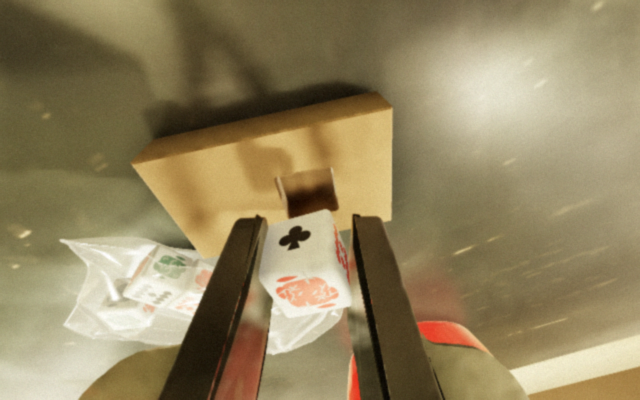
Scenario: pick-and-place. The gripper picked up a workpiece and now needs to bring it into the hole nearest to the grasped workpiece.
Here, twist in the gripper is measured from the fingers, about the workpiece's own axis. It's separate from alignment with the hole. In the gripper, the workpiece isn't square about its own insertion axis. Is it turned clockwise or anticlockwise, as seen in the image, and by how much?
anticlockwise, 19°
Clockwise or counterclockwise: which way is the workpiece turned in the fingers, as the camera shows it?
counterclockwise
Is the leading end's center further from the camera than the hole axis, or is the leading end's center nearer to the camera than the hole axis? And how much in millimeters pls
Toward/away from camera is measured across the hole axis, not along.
Further, 0.3 mm
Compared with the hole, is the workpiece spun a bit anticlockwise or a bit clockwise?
anticlockwise
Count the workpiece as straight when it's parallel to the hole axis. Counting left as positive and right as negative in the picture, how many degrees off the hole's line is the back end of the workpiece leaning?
6°
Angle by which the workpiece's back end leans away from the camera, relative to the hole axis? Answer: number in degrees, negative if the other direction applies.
-5
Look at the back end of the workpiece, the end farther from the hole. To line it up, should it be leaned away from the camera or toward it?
Away
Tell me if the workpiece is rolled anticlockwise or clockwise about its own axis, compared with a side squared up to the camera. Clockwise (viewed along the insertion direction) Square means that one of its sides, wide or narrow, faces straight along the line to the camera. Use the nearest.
Anticlockwise
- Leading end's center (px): (309, 238)
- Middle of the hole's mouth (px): (308, 194)
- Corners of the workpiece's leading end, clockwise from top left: (266, 223), (329, 205), (348, 252), (292, 266)
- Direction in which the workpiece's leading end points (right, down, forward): [0.00, -0.56, 0.83]
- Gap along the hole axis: 17.7 mm
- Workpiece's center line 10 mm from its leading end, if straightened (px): (312, 271)
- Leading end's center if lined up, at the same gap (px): (313, 237)
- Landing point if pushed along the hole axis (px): (304, 196)
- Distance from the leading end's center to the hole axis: 1.2 mm
